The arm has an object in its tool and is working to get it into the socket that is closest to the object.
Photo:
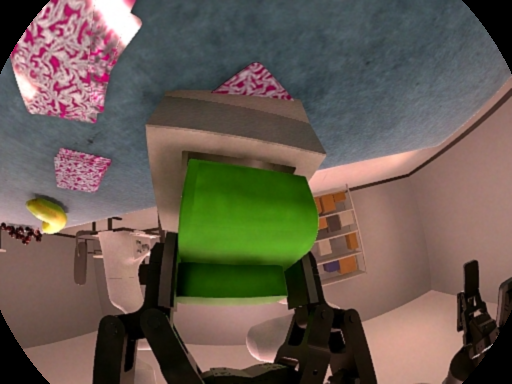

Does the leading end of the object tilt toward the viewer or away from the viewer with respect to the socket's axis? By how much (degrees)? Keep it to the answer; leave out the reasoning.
away, 2°
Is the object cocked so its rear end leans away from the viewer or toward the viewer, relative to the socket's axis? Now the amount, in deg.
toward, 2°
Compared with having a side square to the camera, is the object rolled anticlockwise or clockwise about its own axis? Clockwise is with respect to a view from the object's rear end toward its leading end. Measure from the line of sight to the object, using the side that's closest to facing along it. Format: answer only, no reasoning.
clockwise
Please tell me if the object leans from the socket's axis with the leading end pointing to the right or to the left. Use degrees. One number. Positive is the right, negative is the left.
0
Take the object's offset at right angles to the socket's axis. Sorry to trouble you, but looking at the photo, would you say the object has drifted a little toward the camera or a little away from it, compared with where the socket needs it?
toward
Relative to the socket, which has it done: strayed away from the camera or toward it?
toward
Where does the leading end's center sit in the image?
[237, 205]
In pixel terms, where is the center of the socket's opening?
[230, 196]
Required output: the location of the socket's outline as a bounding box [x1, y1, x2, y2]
[181, 150, 297, 224]
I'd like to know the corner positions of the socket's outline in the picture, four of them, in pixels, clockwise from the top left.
[181, 150], [297, 167], [261, 224], [182, 218]
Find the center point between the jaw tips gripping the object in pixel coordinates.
[236, 247]
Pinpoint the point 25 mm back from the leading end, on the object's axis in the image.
[240, 243]
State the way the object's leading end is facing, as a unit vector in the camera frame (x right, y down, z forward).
[-0.10, -0.75, 0.65]
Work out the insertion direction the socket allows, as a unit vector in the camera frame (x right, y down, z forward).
[-0.09, -0.78, 0.62]
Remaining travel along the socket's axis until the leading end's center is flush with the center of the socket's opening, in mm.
10.1 mm
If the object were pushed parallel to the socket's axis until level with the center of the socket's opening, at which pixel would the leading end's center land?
[237, 192]
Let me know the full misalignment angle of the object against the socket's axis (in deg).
2°
